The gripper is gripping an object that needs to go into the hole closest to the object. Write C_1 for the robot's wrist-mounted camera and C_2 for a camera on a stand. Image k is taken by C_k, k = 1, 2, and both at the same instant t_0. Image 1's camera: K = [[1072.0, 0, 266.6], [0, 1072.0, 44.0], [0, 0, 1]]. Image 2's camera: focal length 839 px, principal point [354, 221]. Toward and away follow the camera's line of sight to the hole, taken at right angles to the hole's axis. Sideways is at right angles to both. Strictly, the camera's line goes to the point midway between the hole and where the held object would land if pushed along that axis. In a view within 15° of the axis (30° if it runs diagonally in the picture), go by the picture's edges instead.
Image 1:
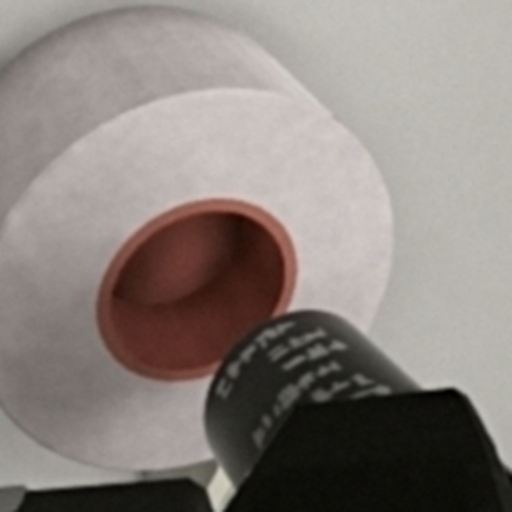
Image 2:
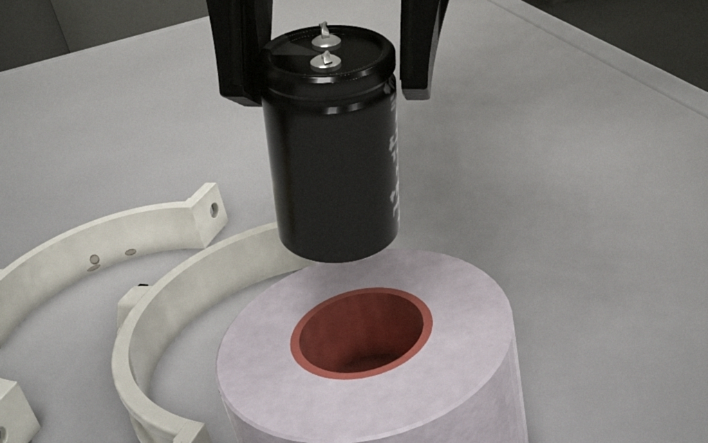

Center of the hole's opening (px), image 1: [200, 292]
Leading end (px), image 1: [289, 394]
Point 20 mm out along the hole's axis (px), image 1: [241, 362]
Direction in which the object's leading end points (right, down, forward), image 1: [-0.40, -0.19, 0.90]
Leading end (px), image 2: [339, 230]
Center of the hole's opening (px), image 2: [360, 330]
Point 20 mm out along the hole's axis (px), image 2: [345, 264]
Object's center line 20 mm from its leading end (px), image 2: [333, 154]
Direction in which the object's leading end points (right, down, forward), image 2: [0.05, 0.82, 0.57]
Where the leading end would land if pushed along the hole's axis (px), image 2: [365, 338]
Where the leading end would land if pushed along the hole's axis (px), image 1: [217, 278]
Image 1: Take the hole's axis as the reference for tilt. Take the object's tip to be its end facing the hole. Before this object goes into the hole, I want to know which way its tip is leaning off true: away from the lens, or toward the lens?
Away from the lens
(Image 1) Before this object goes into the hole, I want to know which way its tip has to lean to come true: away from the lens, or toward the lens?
Toward the lens
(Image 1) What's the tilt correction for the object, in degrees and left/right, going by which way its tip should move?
5° right
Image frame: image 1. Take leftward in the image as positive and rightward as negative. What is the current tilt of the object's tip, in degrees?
5°
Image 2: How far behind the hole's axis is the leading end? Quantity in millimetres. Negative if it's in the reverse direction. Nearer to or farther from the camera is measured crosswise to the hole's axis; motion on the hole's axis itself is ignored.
-3.7
